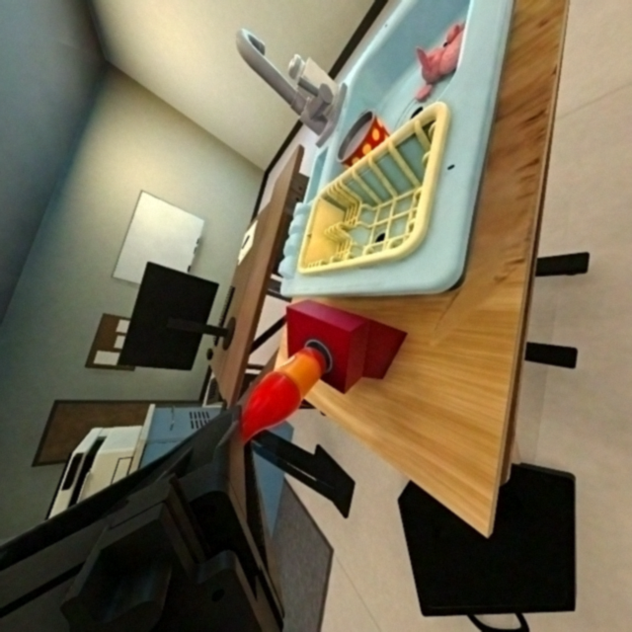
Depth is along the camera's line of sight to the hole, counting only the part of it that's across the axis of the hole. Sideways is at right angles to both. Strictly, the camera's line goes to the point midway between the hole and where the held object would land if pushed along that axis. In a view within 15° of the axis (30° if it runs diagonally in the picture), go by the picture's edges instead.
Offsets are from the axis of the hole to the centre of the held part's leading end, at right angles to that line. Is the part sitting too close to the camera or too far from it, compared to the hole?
Too far

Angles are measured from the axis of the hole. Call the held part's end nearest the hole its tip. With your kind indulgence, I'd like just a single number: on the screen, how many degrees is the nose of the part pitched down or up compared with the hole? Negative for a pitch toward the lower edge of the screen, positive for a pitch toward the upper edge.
+8°

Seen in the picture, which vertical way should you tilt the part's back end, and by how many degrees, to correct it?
Up, 8°

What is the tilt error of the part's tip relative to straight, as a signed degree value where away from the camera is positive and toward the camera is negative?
+14°

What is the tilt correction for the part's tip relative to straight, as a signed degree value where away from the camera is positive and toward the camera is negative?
-14°

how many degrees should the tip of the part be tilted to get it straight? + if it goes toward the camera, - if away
+14°
